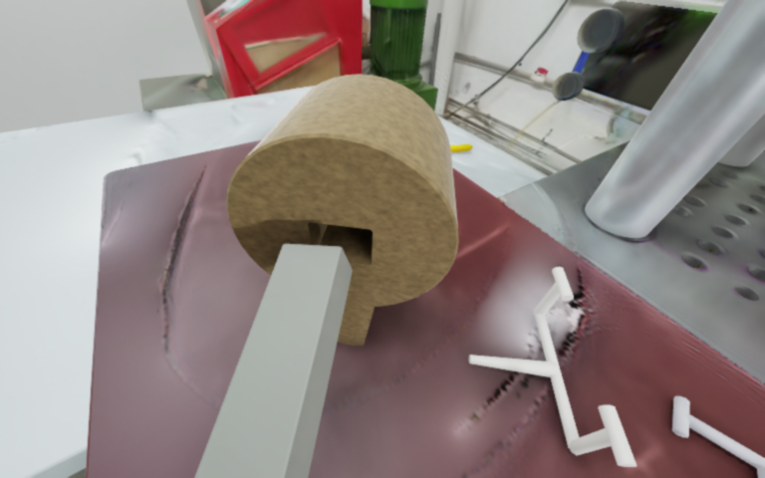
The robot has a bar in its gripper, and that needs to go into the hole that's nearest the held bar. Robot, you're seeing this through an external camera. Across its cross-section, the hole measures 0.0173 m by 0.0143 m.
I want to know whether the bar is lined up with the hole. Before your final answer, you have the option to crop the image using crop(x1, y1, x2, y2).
crop(110, 68, 520, 478)
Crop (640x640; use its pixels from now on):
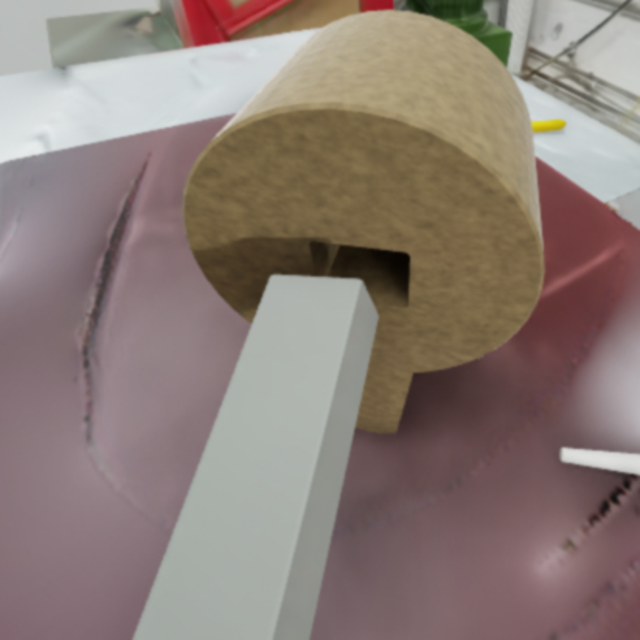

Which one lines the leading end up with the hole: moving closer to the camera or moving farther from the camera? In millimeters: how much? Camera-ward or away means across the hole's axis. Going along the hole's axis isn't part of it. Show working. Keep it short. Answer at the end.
Leading end at [327, 294], hole at [361, 276]
Gap along the axis ≈ 8.0 mm
Pushed straight in, it lands at [340, 260]
Its miss has a component of 8.4 px closer to the camera
Scale that way ≈ 3.83 px/mm
Offset = 8.4 / 3.83 = 2.2 mm
Answer: Farther, 2.2 mm

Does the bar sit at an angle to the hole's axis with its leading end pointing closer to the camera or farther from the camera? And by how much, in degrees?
Closer, 12°

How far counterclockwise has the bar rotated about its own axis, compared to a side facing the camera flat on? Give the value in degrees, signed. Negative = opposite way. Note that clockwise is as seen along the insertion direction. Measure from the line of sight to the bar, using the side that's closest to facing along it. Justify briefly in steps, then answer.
Across its leading end, its midline runs from [284, 291] to [372, 297]
Square to the camera, that would run from [281, 282] to [372, 306]
So it's rolled about 25° counterclockwise
Answer: 25

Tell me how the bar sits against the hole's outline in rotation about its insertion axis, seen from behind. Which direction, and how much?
Counterclockwise, 8 degrees

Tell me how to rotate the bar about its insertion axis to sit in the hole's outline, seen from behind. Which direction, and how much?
Clockwise, 8 degrees
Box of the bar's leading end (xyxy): [269, 272, 380, 314]
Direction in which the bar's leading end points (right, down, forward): [0.14, -0.84, 0.53]
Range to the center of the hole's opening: 8.1 cm
